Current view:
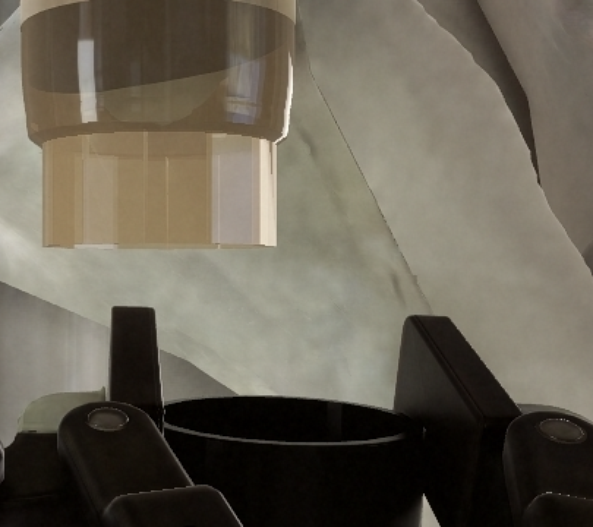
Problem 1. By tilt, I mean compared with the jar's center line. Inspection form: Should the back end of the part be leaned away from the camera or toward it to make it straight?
The back end should be leaned 2° toward the camera.
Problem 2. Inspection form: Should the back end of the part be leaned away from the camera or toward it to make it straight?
The back end should be leaned 2° toward the camera.
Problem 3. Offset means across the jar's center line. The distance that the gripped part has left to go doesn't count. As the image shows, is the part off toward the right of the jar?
Yes
